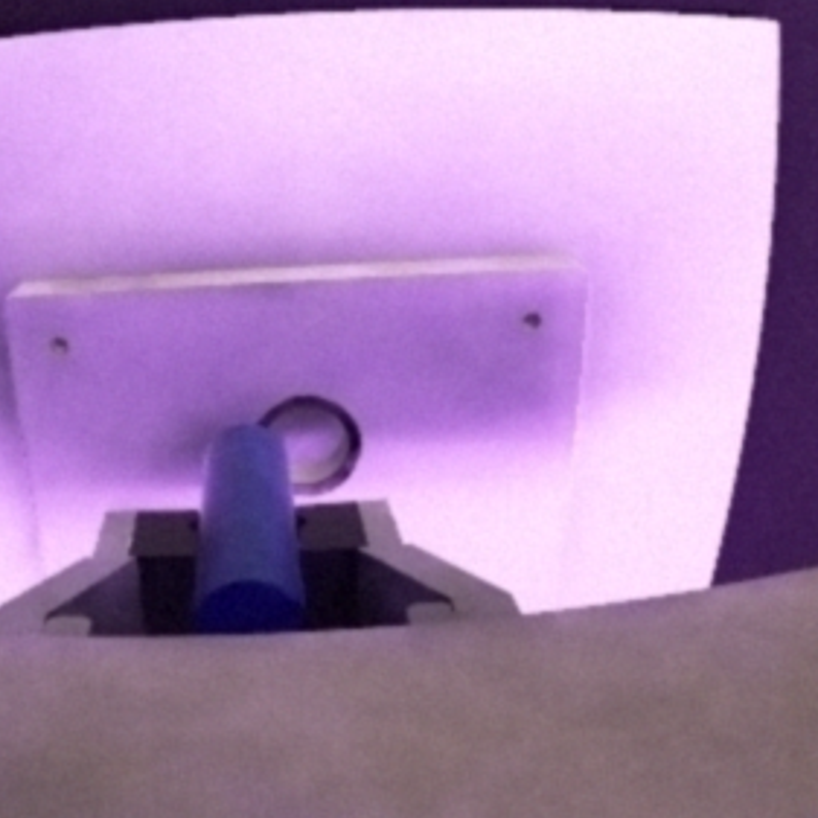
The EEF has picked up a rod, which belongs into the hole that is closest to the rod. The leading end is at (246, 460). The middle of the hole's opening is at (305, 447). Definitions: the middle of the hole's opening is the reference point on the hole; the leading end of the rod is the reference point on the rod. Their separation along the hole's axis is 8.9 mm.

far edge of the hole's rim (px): (308, 485)
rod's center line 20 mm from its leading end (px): (247, 517)
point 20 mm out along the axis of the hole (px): (313, 499)
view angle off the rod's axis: 28°
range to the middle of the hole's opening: 17.1 cm
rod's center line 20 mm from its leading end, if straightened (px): (247, 517)
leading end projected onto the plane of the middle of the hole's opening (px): (246, 439)
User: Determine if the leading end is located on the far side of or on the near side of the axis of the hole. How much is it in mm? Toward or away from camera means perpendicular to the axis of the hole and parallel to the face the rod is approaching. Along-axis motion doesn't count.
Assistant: 3 mm to the near side
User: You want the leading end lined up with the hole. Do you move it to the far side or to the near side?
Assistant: far side
